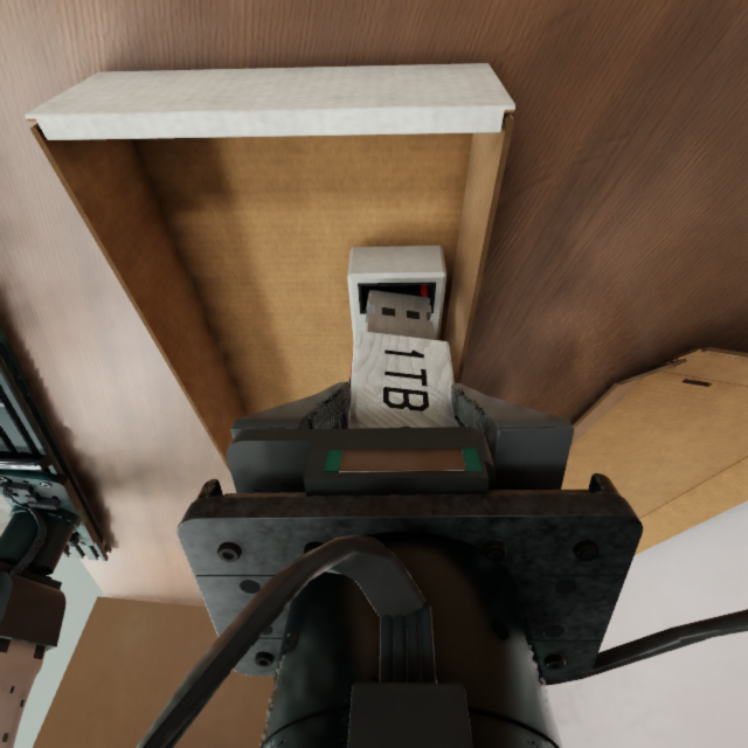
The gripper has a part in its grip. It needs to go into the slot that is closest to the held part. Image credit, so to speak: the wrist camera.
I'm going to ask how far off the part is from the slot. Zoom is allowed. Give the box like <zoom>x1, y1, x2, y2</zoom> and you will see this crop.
<zoom>270, 250, 480, 460</zoom>
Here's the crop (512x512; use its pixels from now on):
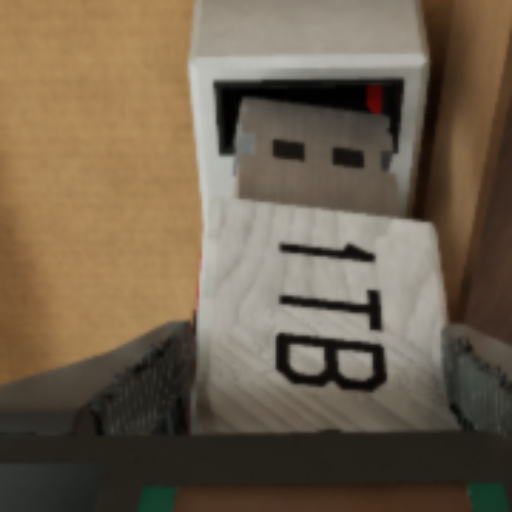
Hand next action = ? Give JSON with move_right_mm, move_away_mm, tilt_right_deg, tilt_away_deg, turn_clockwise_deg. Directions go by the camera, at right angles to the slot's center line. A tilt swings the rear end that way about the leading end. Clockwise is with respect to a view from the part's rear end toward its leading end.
{"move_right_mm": -0.6, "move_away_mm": -0.1, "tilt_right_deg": 0, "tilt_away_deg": 0, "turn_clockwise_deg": -10}
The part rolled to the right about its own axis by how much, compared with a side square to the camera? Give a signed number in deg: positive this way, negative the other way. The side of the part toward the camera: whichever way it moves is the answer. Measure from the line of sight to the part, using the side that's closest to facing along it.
12
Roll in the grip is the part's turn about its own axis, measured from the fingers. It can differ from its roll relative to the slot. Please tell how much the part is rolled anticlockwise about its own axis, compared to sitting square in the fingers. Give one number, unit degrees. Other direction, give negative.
-12
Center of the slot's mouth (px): (308, 118)
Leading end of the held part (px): (311, 124)
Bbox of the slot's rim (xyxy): [222, 85, 395, 149]
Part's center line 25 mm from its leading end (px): (313, 198)
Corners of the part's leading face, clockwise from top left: (243, 93), (388, 112), (375, 153), (235, 135)
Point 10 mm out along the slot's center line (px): (309, 146)
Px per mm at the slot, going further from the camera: 3.4
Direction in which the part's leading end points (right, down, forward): [0.02, -0.75, 0.66]
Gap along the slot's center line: 2 mm
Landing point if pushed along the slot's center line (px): (311, 118)
